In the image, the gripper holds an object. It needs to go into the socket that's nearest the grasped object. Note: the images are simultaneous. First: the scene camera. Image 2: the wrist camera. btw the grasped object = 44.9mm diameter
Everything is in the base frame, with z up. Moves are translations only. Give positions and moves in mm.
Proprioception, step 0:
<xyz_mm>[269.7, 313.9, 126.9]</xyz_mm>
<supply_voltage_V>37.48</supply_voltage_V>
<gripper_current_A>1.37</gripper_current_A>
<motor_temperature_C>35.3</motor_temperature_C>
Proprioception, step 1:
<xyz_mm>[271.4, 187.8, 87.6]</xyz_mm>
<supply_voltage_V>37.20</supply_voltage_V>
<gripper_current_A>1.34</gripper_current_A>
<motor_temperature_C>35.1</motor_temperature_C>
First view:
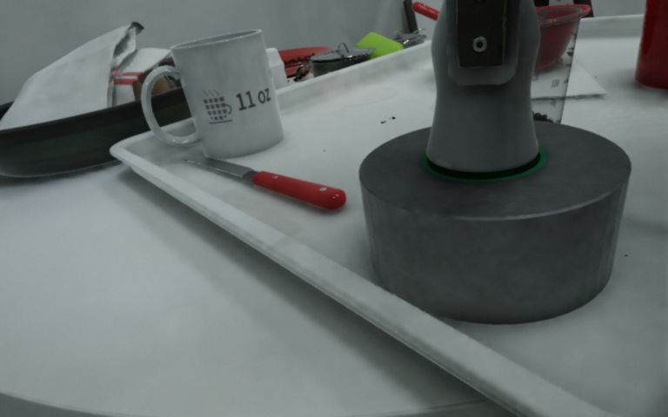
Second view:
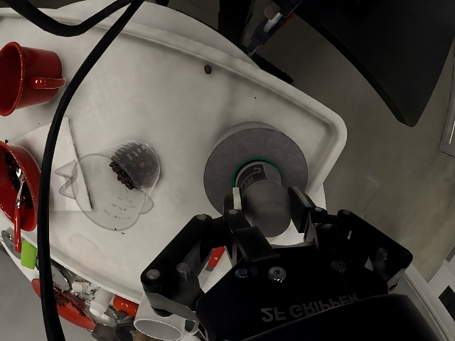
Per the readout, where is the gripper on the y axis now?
187.8
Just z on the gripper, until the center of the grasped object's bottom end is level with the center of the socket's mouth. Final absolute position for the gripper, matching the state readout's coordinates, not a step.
[271.4, 187.8, 84.7]
